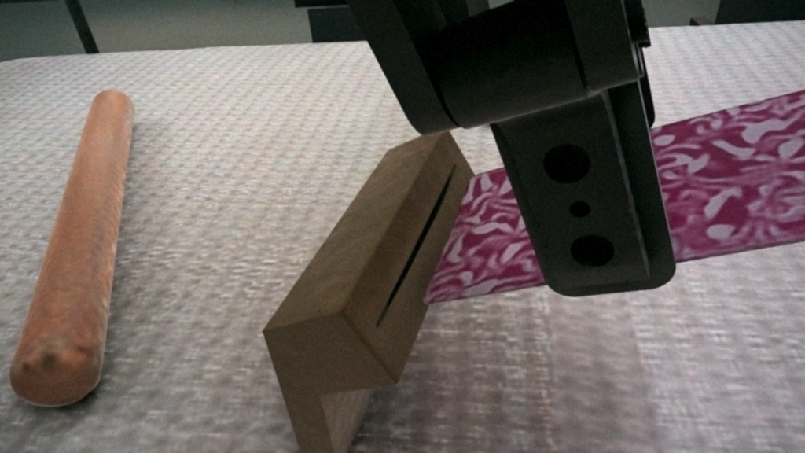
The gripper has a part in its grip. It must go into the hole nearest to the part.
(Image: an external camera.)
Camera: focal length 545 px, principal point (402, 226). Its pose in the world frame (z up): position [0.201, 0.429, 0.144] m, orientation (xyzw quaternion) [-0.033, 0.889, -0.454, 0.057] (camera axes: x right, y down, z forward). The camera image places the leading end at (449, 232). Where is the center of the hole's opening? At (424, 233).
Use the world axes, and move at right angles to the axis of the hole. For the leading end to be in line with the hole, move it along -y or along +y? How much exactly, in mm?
0.2 mm +y
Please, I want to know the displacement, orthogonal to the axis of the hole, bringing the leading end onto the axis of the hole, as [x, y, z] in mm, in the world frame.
[1.2, 0.2, 2.1]
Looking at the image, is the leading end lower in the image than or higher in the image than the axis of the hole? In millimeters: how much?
1.9 mm lower
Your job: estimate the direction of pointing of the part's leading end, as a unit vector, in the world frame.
[0.91, -0.18, -0.39]
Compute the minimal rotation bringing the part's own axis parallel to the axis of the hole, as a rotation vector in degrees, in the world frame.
[1, 6, -1]
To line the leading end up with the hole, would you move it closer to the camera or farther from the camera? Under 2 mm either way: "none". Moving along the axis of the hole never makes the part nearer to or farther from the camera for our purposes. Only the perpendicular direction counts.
none
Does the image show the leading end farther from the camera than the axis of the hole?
yes
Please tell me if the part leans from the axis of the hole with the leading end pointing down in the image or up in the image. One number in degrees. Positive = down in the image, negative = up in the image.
-4.3
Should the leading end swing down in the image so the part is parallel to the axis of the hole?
yes
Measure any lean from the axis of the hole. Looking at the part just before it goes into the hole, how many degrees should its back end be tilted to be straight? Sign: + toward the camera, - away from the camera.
+4.1°
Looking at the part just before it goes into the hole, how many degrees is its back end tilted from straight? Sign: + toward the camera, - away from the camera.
-4.1°
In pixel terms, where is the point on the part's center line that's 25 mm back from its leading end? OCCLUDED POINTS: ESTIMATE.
(541, 212)
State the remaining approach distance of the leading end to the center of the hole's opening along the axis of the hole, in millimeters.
6.3 mm
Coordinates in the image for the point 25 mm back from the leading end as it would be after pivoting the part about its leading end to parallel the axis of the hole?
(537, 205)
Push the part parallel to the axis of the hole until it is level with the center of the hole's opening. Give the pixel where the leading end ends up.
(429, 238)
